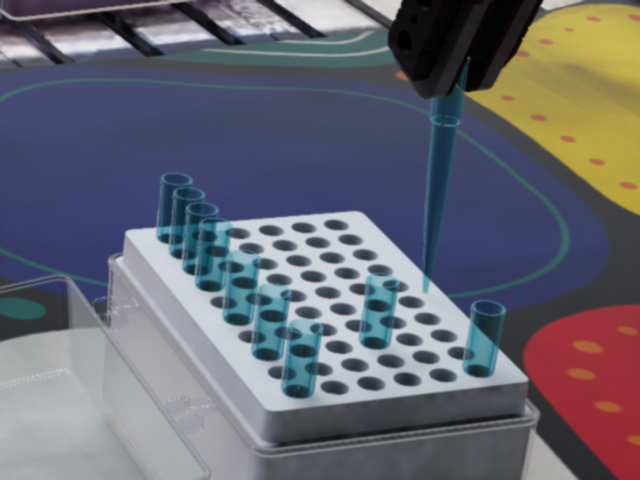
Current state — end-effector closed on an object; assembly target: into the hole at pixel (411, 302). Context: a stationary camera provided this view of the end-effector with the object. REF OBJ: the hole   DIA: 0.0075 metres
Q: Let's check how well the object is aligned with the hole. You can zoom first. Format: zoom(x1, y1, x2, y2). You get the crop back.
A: zoom(350, 190, 490, 330)
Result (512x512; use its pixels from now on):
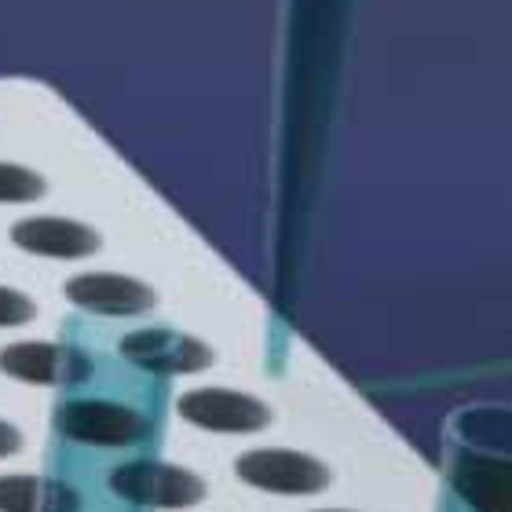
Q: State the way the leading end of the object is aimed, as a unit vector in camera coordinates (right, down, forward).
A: [-0.09, 0.92, 0.38]
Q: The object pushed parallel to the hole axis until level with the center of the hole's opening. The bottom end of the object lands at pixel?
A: [273, 377]
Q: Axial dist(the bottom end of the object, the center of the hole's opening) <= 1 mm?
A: Yes
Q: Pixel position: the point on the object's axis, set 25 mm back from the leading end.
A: [309, 77]
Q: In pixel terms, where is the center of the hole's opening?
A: [225, 410]
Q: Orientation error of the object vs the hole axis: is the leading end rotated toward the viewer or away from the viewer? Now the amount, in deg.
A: Toward, 2°
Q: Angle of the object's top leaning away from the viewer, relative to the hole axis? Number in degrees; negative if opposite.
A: 2
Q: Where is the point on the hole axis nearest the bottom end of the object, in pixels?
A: [226, 407]
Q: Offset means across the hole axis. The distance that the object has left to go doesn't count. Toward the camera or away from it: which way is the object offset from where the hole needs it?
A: Away
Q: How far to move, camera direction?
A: 6.9 mm toward the camera.
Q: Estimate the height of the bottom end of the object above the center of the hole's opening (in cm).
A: 0.02 cm
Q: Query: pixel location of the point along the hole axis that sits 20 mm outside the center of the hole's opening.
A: [256, 175]
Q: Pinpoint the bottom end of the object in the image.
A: [274, 375]
